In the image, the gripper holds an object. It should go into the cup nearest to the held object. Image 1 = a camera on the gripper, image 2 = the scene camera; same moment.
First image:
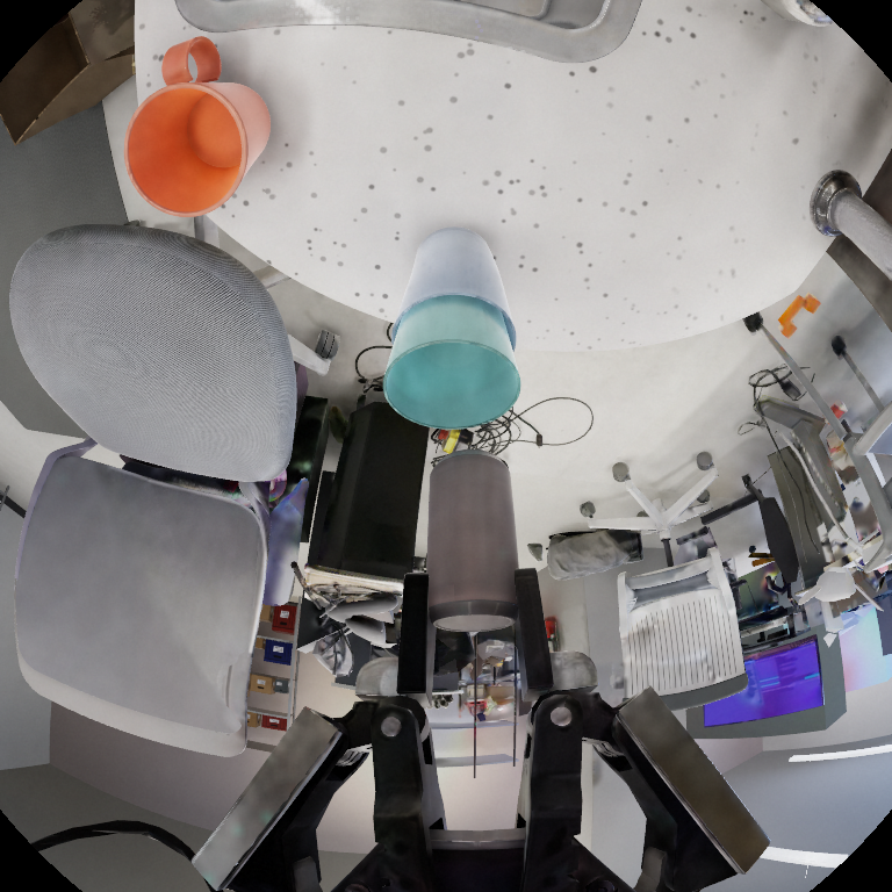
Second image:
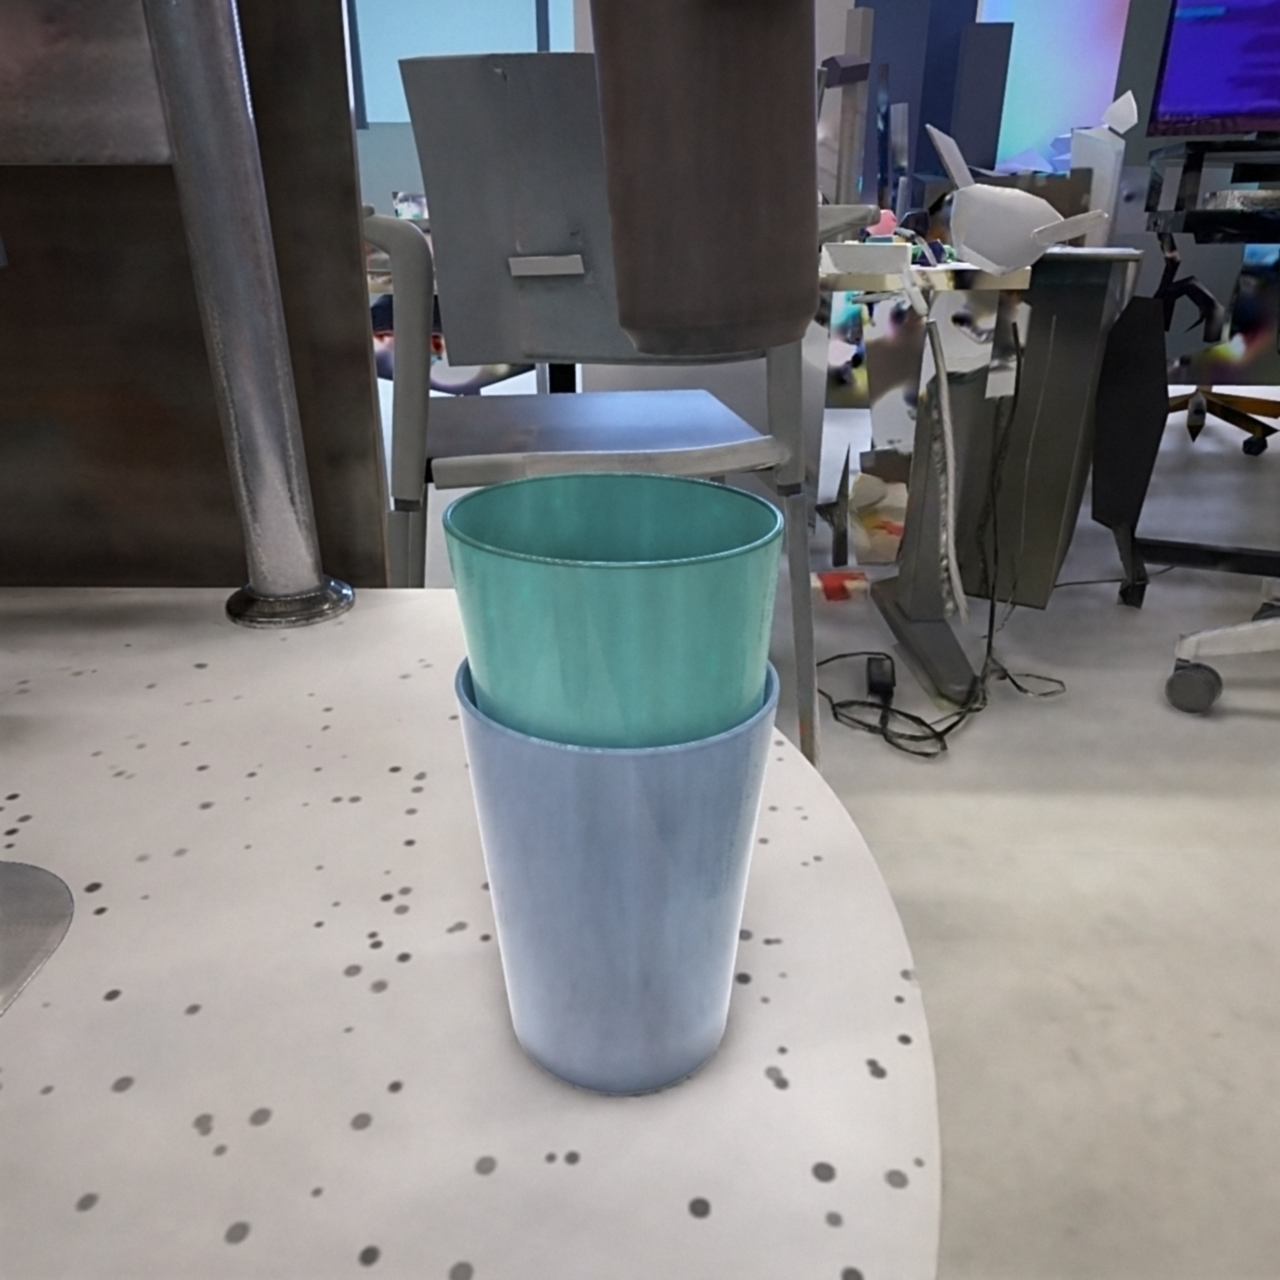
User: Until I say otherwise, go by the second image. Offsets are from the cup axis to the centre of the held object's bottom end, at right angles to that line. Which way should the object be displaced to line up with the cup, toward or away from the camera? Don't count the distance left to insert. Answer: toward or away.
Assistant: toward

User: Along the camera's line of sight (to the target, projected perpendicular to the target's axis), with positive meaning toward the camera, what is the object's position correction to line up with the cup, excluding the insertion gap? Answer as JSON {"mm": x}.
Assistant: {"mm": 10}

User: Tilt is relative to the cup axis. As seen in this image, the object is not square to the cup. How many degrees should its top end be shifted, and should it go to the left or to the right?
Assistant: 5 degrees, to the right
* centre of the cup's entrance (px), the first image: (451, 390)
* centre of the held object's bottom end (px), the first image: (469, 469)
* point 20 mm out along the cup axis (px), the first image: (451, 438)
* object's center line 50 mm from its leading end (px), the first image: (473, 611)
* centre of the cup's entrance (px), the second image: (614, 513)
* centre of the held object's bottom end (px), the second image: (719, 342)
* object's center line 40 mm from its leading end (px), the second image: (702, 9)
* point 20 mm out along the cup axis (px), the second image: (613, 367)
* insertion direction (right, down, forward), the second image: [0.00, 0.92, 0.39]
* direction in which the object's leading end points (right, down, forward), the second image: [0.09, 0.91, 0.40]
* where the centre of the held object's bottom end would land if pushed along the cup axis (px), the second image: (714, 496)
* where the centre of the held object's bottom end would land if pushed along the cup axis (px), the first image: (468, 418)
